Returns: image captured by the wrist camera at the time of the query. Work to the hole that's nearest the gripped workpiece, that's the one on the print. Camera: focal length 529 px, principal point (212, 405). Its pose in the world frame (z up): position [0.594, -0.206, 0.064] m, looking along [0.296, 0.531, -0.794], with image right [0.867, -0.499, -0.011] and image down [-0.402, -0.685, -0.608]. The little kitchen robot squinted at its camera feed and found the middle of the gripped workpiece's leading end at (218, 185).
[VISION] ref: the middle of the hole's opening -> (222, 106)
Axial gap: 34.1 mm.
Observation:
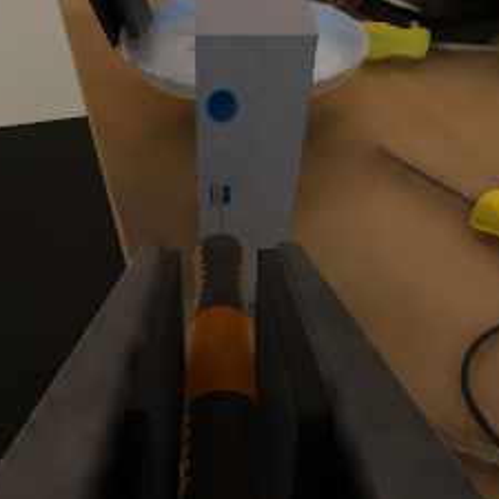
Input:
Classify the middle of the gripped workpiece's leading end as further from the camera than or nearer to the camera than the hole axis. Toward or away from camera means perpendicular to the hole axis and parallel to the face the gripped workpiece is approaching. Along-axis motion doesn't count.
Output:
Further
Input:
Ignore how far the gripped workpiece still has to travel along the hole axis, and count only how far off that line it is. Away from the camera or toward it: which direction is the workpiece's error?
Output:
Away from the camera.
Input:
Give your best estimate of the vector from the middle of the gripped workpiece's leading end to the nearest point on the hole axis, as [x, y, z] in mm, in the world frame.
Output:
[1.9, -1.0, 8.2]
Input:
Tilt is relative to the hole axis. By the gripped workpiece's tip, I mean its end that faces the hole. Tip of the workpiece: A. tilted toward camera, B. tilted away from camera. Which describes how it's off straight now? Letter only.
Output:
B
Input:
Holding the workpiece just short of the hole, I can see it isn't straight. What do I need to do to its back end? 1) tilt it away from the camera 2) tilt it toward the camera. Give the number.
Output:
1
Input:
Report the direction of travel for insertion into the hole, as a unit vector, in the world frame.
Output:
[0.48, 0.88, 0.00]
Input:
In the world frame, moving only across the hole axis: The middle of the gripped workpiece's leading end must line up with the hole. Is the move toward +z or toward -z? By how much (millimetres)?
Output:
8.2 mm +z
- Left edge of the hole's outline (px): (207, 107)
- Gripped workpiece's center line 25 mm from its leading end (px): (219, 224)
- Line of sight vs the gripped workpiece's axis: 23°
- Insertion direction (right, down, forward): [-0.02, -0.79, 0.61]
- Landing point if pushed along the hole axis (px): (215, 131)
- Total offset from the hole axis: 8.5 mm
